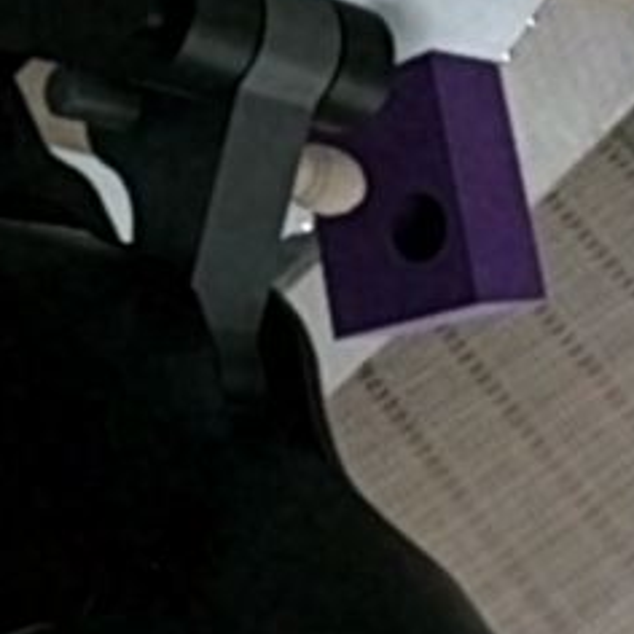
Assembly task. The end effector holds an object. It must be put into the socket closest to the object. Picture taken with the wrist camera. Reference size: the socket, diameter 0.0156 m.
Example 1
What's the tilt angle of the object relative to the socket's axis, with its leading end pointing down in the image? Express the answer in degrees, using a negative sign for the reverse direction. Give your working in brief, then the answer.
Leading end at [356, 190]
50 mm back along its center line: [160, 130]
If it were straight, that would be at [169, 181]
The difference has a component of 51.1 px up in the image
At about 5.52 px/mm, that's 51.1 / 5.52 = 9.3 mm
Its back end leans asin(9.3 / 50) = 11° that way, so its leading end points down in the image
Final answer: 11
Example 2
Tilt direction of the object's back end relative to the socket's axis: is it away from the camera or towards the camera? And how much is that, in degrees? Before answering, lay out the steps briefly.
If it were straight, the object would be seen about 42° from end-on
It's seen about 48° from end-on
Its back end leans 48 - 42 = 6° away from the camera, so its leading end points towards the camera
Final answer: 6 degrees away
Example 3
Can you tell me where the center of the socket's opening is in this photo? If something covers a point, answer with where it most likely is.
[418, 227]
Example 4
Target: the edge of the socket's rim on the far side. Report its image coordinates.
[391, 226]
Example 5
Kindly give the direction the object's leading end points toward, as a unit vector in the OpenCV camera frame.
[0.76, 0.24, 0.61]
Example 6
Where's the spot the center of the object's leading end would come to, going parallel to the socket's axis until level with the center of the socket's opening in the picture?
[414, 193]
